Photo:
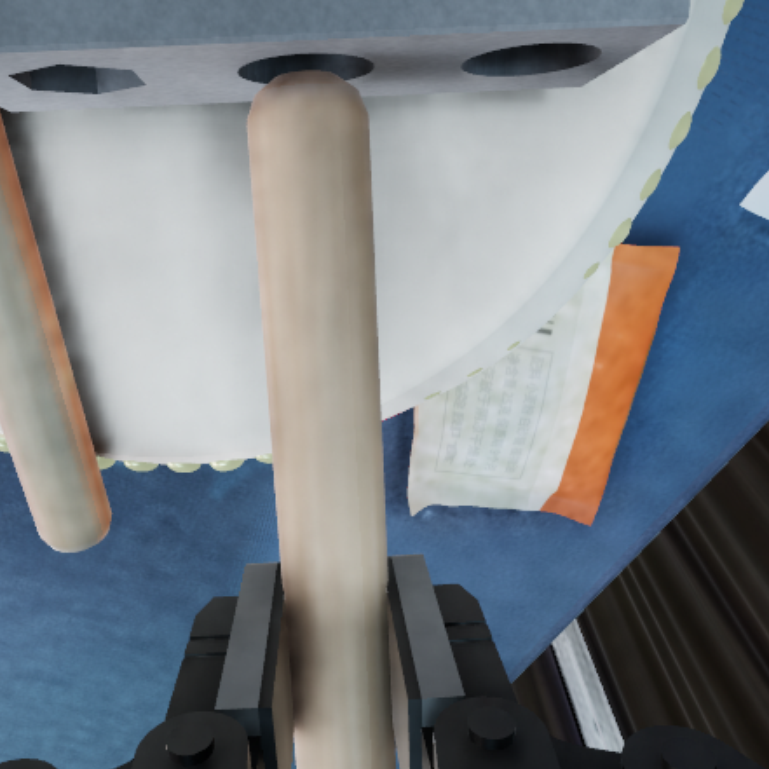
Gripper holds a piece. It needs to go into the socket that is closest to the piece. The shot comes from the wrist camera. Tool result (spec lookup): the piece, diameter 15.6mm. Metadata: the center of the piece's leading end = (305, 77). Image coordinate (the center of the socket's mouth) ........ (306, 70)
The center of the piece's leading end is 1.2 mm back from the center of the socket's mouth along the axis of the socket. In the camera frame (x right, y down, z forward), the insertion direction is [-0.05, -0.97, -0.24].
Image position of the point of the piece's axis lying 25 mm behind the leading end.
(317, 278)
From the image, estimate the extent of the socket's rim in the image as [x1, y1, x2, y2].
[237, 53, 374, 85]
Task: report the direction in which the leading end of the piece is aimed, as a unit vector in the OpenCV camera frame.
[-0.06, -0.97, -0.24]
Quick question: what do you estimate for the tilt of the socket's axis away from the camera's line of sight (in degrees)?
78
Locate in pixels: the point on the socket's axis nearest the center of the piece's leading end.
(306, 80)
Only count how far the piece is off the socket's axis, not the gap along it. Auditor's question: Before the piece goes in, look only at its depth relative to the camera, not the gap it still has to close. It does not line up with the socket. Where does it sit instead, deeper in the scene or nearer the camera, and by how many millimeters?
Nearer the camera, 1.7 mm
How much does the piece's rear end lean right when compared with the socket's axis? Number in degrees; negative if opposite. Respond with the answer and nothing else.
+1
